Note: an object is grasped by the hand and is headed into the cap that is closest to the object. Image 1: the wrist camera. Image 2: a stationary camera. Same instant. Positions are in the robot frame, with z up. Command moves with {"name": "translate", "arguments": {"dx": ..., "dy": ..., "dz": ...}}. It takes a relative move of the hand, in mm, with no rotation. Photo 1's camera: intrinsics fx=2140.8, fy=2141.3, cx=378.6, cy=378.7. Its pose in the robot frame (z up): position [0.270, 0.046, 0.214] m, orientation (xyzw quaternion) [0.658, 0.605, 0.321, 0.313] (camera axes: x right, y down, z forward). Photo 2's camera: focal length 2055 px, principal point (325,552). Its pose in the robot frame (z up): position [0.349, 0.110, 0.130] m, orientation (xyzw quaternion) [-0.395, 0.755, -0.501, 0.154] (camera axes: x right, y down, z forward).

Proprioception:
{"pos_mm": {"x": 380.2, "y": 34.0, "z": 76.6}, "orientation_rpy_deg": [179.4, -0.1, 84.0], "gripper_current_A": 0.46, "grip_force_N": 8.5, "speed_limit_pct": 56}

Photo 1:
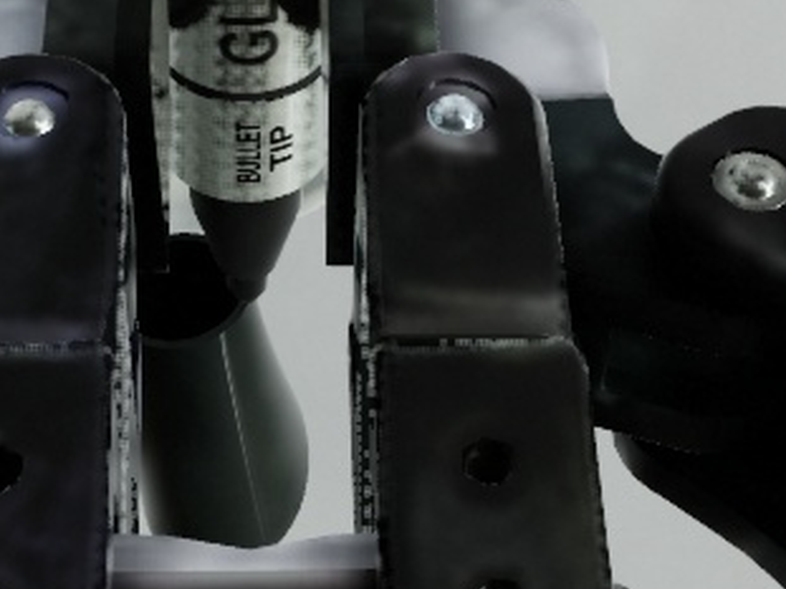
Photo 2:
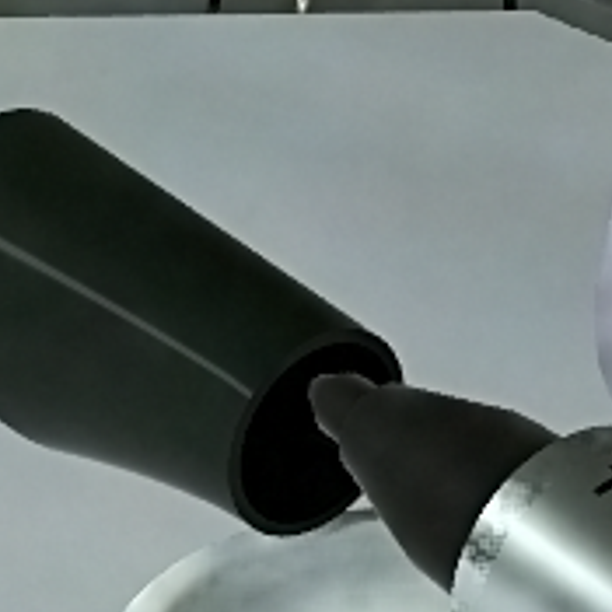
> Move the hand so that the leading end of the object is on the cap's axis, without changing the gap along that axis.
{"name": "translate", "arguments": {"dx": 0.1, "dy": -8.0, "dz": -7.9}}
